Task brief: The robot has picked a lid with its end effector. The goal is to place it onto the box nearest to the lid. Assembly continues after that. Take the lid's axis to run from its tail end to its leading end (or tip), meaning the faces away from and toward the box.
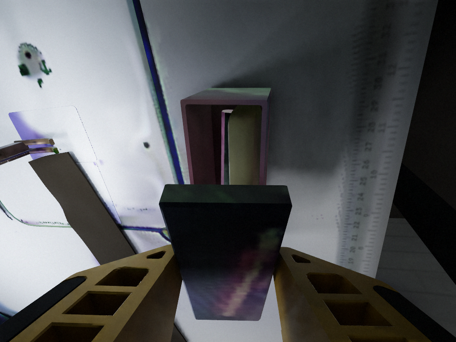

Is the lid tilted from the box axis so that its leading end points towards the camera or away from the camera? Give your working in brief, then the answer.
Leading end at [227, 264]
10 mm back along its center line: [226, 288]
If it were straight, that would be at [221, 284]
The difference has a component of 2.9 px away from the camera
At about 1.56 px/mm, that's 2.9 / 1.56 = 1.9 mm
Its tail end leans asin(1.9 / 10) = 11° that way, so its leading end points towards the camera
Answer: towards

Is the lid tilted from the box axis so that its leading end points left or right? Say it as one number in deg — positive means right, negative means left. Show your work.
Leading end at [227, 264]
10 mm back along its center line: [226, 288]
If it were straight, that would be at [221, 284]
The difference has a component of 5.9 px right
At about 2.51 px/mm, that's 5.9 / 2.51 = 2.4 mm
Its tail end leans asin(2.4 / 10) = 14° that way, so its leading end points left
Answer: -14

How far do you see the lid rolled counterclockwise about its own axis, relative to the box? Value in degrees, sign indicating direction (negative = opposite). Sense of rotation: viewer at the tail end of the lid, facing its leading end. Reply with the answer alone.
-3

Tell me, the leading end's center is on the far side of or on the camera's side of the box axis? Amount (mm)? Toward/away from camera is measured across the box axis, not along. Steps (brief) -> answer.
Leading end at [227, 264], box at [226, 205]
Gap along the axis ≈ 15.6 mm
Pushed straight on, it lands at [233, 239]
Its miss has a component of 29.4 px away from the camera
Scale that way ≈ 1.59 px/mm
Offset = 29.4 / 1.59 = 18.5 mm
Answer: far side, 18.5 mm

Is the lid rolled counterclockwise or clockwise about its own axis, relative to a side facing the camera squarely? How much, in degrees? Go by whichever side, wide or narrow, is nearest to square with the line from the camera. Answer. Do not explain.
counterclockwise, 1°

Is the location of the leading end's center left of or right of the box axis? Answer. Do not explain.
right

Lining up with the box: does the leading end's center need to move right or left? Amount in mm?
left, 8.0 mm
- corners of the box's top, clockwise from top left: [181, 101], [267, 101], [258, 279], [201, 269]
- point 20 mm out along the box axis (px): [215, 236]
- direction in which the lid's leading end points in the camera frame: [0.02, -0.65, 0.76]
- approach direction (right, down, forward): [0.21, -0.45, 0.87]
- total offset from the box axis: 20.1 mm
